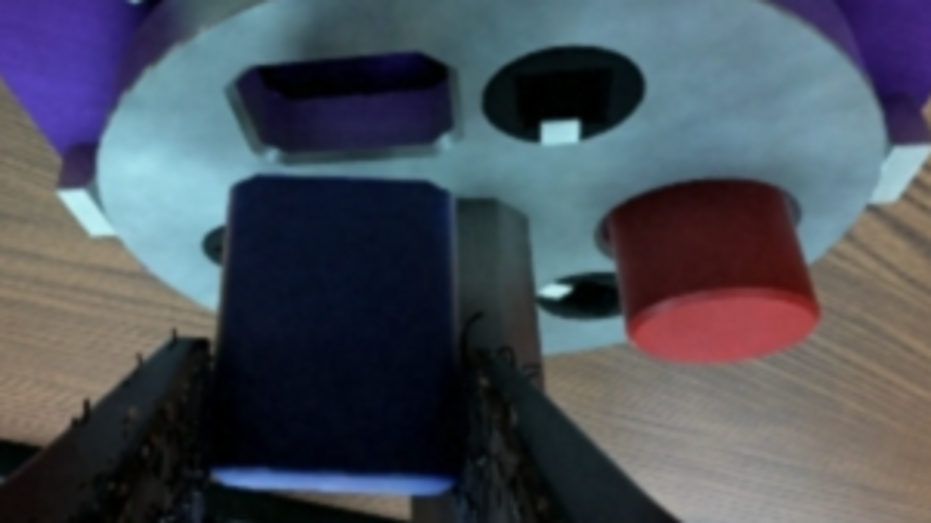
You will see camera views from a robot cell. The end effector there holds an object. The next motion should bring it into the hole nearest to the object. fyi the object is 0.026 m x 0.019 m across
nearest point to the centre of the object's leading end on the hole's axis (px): (343, 205)
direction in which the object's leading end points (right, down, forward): [0.04, -0.90, 0.43]
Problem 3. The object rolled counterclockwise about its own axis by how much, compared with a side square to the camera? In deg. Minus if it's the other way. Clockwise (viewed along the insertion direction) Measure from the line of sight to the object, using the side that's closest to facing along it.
0
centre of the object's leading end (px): (340, 204)
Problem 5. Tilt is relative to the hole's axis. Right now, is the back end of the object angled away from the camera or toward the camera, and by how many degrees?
Away from the camera, 9 degrees
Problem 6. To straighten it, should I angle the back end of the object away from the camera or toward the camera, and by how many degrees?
Toward the camera, 9 degrees
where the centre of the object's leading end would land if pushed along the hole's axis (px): (344, 113)
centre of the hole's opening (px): (346, 114)
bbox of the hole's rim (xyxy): [229, 54, 460, 163]
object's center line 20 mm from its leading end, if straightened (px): (334, 362)
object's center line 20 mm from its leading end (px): (335, 370)
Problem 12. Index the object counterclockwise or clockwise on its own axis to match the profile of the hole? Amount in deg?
11 degrees counterclockwise
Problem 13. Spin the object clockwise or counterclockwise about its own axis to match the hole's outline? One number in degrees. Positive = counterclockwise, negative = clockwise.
+11
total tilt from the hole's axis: 9 degrees
